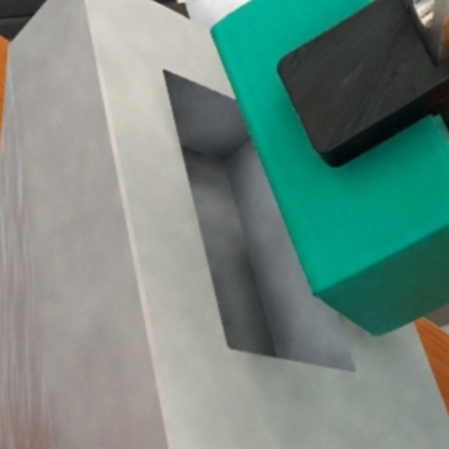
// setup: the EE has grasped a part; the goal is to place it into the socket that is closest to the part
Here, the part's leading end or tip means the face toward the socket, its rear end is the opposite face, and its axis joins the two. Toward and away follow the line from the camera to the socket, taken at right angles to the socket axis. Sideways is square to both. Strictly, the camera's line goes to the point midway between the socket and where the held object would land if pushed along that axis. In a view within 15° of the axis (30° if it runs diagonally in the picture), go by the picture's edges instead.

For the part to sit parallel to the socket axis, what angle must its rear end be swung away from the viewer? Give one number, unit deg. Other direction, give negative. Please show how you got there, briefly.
If it were straight, the part would be seen about 61° from end-on
It's seen about 78° from end-on
Its rear end leans 78 - 61 = 17° away from the viewer, so its leading end points toward the viewer
=> -17
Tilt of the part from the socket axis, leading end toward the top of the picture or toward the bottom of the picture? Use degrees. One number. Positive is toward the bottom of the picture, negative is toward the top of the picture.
-9
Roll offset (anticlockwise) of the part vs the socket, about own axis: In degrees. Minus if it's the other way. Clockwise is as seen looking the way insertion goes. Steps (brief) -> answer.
Across its leading end, its midline runs from x=240, y=60 to x=347, y=320
Matched to the socket, that would run from x=245, y=66 to x=342, y=317
So it's rolled about 4° anticlockwise
=> 4
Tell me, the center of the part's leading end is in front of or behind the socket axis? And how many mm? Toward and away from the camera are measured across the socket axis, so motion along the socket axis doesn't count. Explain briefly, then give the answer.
Leading end at x=289, y=178, socket at x=254, y=213
Gap along the axis ≈ 12.2 mm
Pushed straight in, it lands at x=245, y=215
Its miss has a component of 8.1 px toward the viewer
Scale that way ≈ 2.79 px/mm
Offset = 8.1 / 2.79 = 2.9 mm
=> In front, 2.9 mm
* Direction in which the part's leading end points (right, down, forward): [-0.85, 0.49, 0.20]
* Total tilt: 19°
